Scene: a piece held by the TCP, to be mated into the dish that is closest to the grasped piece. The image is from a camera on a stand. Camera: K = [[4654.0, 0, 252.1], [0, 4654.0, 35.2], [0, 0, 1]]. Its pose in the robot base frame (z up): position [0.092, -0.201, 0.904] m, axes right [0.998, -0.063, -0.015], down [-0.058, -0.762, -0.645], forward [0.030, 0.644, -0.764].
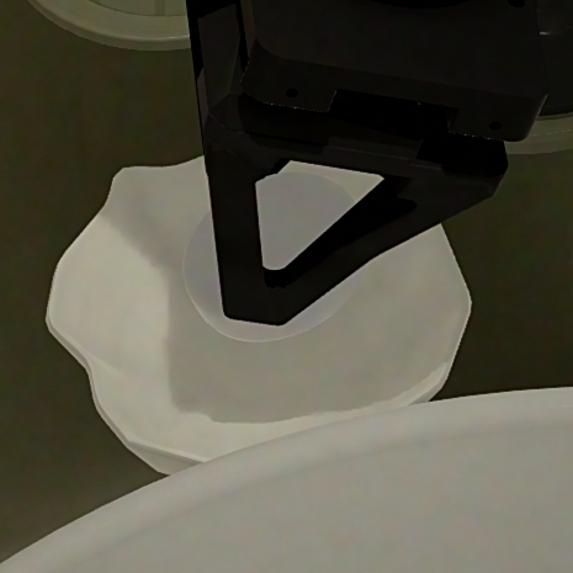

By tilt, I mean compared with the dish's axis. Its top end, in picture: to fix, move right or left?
right
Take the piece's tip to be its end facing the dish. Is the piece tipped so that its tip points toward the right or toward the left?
Its tip points toward the right.
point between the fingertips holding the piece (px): [243, 247]
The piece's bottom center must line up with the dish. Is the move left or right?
left
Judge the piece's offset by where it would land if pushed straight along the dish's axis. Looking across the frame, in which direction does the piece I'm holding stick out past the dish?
To the right.
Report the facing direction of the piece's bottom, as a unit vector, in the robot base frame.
[0.35, -0.12, -0.93]
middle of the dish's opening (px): [255, 297]
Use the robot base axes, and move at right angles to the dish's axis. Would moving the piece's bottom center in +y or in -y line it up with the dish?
+y
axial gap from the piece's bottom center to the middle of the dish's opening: 11.1 mm
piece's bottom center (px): [287, 273]
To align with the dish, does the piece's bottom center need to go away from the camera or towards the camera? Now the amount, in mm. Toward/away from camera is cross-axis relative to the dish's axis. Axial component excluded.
away, 1.8 mm
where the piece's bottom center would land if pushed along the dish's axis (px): [287, 302]
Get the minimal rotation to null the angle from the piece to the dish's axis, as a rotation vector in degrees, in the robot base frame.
[7, 21, 0]
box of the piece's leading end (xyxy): [202, 203, 372, 345]
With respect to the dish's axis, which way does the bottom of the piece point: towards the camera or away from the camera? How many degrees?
towards, 6.0 degrees
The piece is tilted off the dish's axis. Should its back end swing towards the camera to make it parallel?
yes
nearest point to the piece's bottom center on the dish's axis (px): [254, 268]
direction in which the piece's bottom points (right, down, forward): [0.37, 0.67, 0.65]
